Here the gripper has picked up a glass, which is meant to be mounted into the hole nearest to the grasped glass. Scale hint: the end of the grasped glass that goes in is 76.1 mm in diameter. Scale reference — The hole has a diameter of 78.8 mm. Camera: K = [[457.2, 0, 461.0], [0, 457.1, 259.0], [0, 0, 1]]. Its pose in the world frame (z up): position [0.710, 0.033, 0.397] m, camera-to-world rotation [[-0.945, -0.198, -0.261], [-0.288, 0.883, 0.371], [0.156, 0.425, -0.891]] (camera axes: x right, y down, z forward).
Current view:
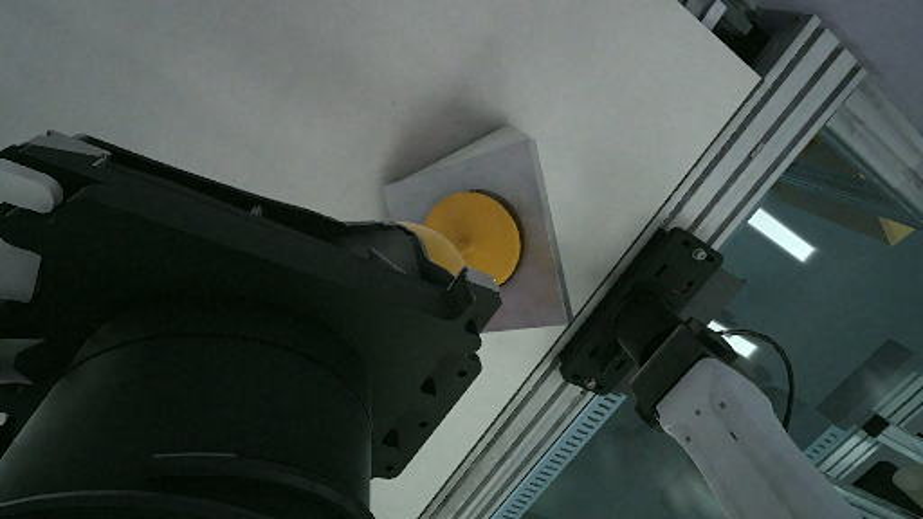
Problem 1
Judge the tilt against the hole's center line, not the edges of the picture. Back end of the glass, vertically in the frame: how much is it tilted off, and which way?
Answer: 9.1°, down
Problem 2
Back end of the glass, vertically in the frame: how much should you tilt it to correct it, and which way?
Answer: 9.1°, up
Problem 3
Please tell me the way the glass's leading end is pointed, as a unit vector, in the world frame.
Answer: [-0.51, 0.00, -0.86]
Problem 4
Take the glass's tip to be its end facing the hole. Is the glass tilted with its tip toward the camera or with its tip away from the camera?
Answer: It's tilted 7.2° with its tip away from the camera.
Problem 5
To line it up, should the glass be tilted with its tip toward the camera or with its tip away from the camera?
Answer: Tilt it 7.2° with its tip toward the camera.
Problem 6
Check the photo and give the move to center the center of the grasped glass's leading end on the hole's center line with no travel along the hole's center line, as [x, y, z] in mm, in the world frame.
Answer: [0.1, -0.4, -0.2]
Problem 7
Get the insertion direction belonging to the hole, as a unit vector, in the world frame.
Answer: [-0.66, 0.05, -0.75]
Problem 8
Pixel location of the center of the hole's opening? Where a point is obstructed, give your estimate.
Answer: (476, 240)
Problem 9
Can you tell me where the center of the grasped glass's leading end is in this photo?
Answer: (470, 243)
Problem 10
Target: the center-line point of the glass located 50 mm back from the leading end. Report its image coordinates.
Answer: (444, 261)
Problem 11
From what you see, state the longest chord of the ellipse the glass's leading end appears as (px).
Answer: 102 px
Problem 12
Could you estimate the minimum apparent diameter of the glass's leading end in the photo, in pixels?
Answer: 93 px
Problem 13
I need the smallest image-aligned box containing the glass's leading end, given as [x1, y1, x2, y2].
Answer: [423, 192, 519, 291]
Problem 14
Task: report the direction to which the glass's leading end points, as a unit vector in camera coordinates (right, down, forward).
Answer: [0.35, -0.27, 0.90]
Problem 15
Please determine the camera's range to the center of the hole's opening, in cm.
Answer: 35.0 cm
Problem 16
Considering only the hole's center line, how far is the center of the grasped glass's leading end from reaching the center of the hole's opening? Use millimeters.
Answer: Unclear at this size: roughly 5 to 41 mm. A closer look would help.
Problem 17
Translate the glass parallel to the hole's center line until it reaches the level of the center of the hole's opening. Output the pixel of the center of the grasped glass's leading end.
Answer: (476, 241)
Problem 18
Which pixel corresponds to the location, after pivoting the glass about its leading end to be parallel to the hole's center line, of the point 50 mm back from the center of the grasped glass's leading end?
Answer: (433, 251)
